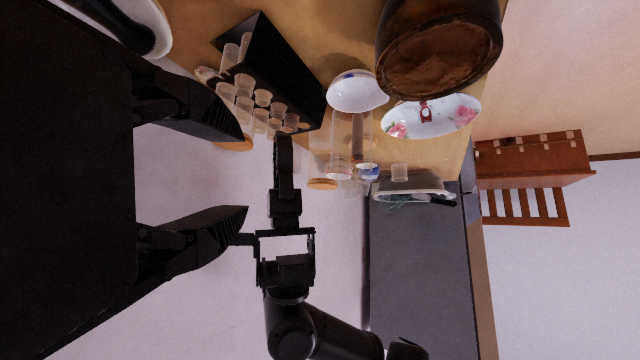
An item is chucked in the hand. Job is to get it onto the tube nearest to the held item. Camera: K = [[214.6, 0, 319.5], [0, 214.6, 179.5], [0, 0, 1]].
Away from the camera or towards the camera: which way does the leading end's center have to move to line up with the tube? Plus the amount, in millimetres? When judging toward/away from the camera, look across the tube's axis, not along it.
Can't tell exactly from this view: probably between 11.0 mm towards and 7.0 mm away. A closer look or another angle would help.
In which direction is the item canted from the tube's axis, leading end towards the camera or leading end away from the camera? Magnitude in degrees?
2° away
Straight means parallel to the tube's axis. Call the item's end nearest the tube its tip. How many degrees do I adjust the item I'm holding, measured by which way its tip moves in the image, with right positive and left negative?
-11°
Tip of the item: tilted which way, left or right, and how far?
11° to the right
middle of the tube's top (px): [290, 129]
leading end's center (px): [282, 135]
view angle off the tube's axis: 64°
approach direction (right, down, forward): [0.05, -0.97, 0.23]
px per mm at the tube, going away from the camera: 0.2
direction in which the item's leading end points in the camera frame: [0.24, -0.92, 0.30]
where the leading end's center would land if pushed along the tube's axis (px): [283, 128]
